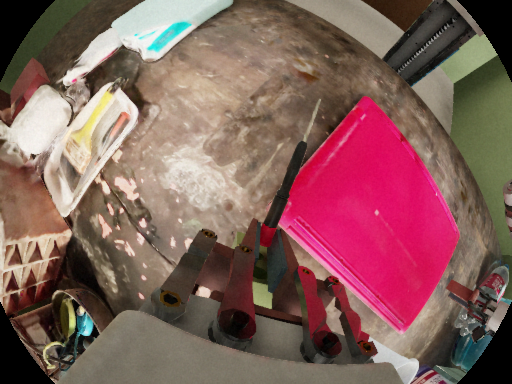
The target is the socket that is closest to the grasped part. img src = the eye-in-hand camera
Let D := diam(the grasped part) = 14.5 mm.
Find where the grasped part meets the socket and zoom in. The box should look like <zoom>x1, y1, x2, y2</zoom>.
<zoom>210, 160, 330, 280</zoom>
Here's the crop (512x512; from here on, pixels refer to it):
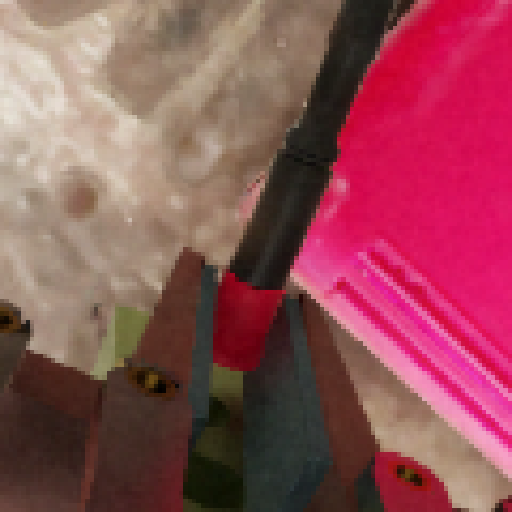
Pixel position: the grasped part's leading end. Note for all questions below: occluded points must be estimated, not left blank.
[223, 352]
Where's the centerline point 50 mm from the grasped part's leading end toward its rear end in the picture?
[329, 103]
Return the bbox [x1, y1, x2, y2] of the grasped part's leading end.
[186, 333, 259, 373]
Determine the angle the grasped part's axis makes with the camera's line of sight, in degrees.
70°
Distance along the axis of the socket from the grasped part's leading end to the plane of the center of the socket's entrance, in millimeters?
11 mm
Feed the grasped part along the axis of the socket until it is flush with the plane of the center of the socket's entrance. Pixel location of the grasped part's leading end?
[202, 401]
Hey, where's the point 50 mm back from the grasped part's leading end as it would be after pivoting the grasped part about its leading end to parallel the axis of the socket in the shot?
[323, 101]
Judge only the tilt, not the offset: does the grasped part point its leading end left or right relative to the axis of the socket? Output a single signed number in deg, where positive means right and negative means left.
-1
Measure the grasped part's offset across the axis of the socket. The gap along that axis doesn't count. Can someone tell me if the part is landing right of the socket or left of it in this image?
It's landing right of it.
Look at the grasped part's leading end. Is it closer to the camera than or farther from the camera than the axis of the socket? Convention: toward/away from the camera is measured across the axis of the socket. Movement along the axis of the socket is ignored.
farther
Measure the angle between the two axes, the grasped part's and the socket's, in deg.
1°
